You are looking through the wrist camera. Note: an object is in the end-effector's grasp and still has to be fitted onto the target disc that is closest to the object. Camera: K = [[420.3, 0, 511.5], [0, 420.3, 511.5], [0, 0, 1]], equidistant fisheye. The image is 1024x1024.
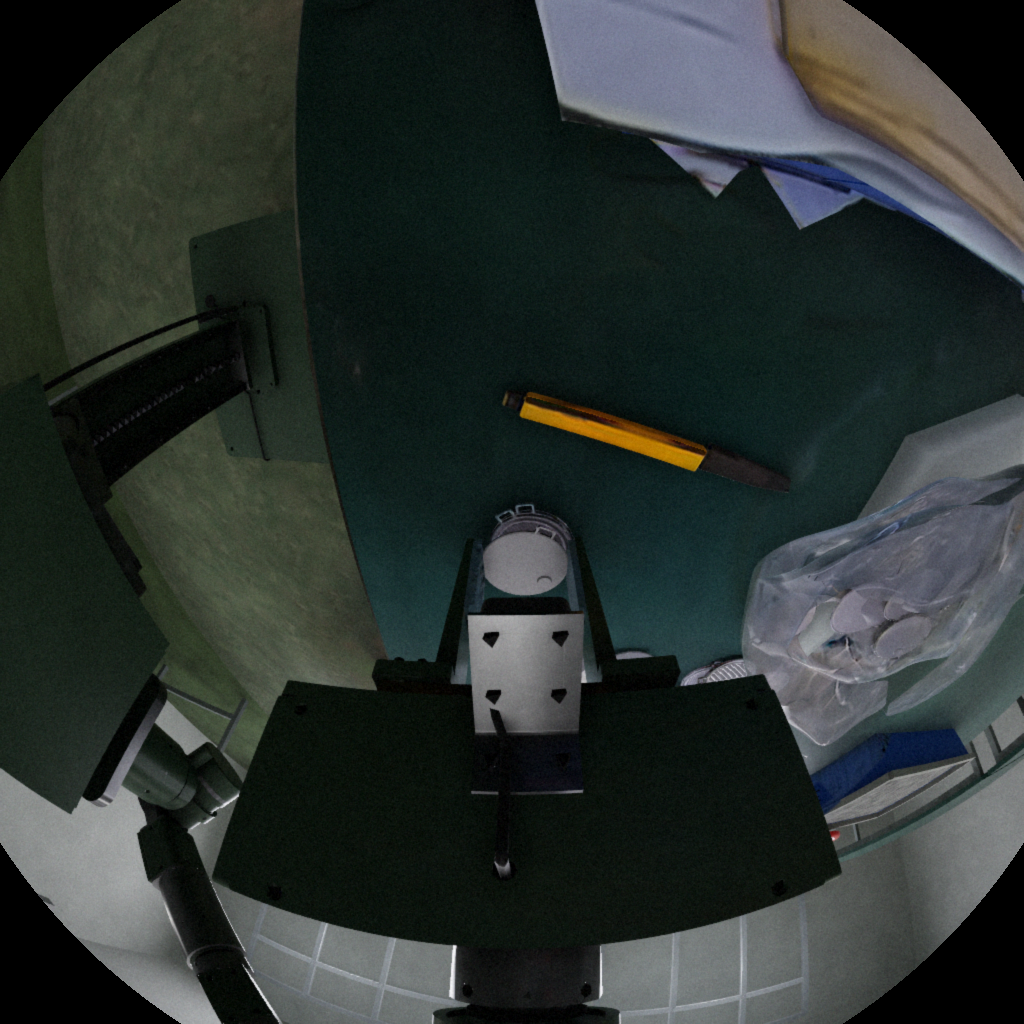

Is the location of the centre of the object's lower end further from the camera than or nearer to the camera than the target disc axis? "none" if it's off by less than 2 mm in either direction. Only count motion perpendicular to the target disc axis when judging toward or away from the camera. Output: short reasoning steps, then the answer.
Leading end at (526, 560), target disc at (528, 545)
Gap along the axis ≈ 11.4 mm
Pushed straight on, it lands at (528, 545)
Its miss has a component of 0.1 px nearer to the camera
Scale that way ≈ 1.53 px/mm
Offset = 0.1 / 1.53 = 0.1 mm
So: none
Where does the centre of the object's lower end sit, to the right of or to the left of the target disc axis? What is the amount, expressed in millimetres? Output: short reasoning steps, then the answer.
Leading end at (526, 560), target disc at (528, 545)
Gap along the axis ≈ 11.4 mm
Pushed straight on, it lands at (528, 545)
Its miss has a component of 0.2 px to the right
Scale that way ≈ 2.0 px/mm
Offset = 0.2 / 2.0 = 0.1 mm
So: 0.1 mm right
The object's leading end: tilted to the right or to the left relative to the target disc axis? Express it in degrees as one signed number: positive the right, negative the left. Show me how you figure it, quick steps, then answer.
Leading end at (526, 560)
10 mm back along its center line: (526, 575)
If it were straight, that would be at (524, 575)
The difference has a component of 1.9 px to the right
At about 2.17 px/mm, that's 1.9 / 2.17 = 0.9 mm
Its rear end leans asin(0.9 / 10) = 5° that way, so its leading end points to the left
So: -5
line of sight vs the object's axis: 43°
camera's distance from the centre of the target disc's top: 21.0 cm
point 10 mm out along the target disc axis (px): (526, 558)
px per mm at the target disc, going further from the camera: 1.5
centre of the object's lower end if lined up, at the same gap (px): (526, 560)
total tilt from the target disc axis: 5°
